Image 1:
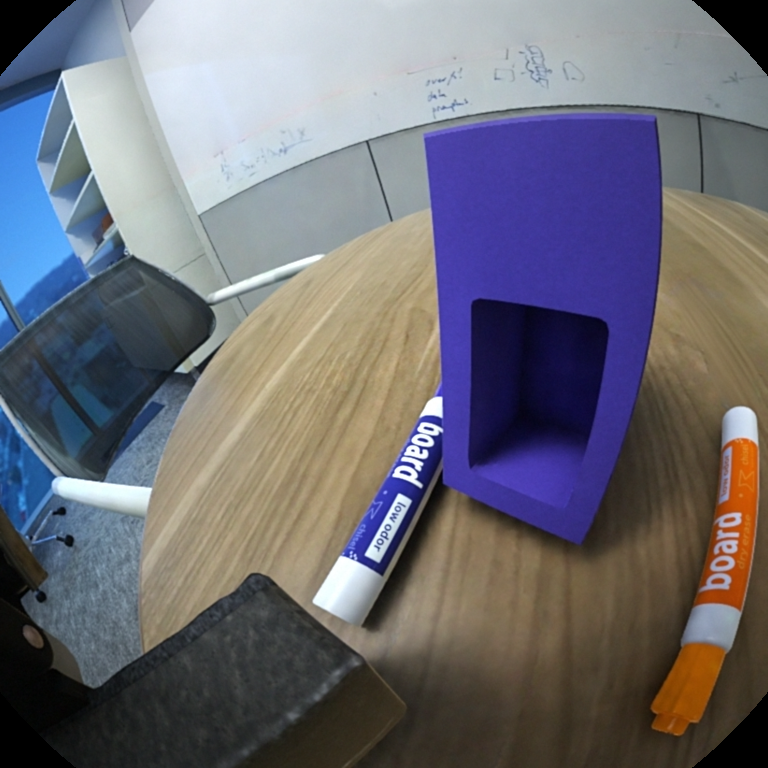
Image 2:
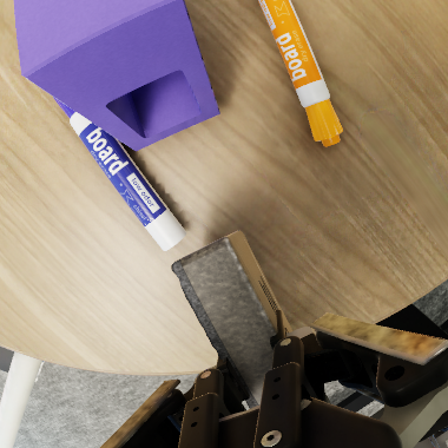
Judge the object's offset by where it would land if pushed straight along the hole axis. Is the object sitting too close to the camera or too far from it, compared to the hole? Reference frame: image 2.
Too far

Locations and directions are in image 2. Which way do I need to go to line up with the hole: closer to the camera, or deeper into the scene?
Closer to the camera.

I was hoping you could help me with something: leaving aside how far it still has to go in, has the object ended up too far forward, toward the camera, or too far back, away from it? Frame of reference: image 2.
back

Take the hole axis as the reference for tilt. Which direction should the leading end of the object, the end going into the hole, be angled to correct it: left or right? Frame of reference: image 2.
right

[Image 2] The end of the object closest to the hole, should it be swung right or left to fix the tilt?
It should be swung right.
